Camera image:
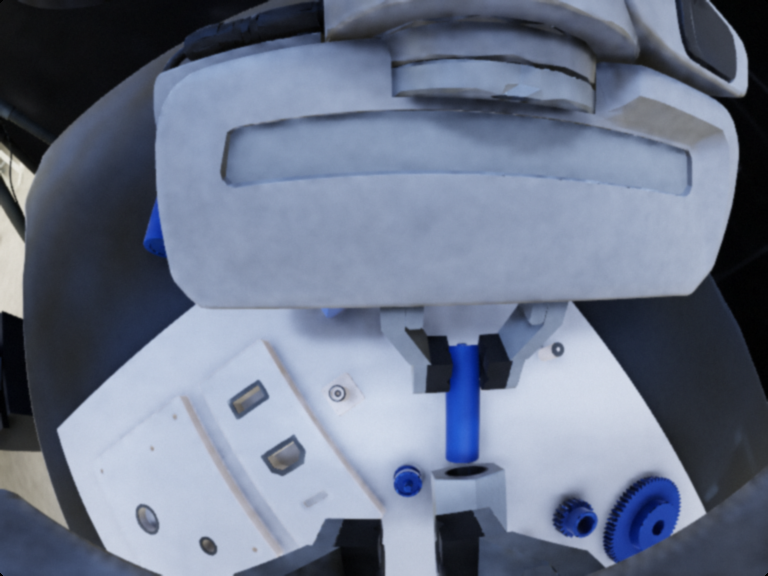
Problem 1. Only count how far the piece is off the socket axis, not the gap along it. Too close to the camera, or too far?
Too far.
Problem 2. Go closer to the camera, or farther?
Closer.
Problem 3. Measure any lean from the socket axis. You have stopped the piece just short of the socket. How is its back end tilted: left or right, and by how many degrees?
Right, 5°
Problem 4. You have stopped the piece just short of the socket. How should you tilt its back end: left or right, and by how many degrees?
Left, 5°
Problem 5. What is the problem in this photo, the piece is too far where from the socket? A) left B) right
A
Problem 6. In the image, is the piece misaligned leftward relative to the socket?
Yes
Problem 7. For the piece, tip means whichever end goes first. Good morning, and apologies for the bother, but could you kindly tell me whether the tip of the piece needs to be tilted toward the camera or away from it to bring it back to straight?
Toward
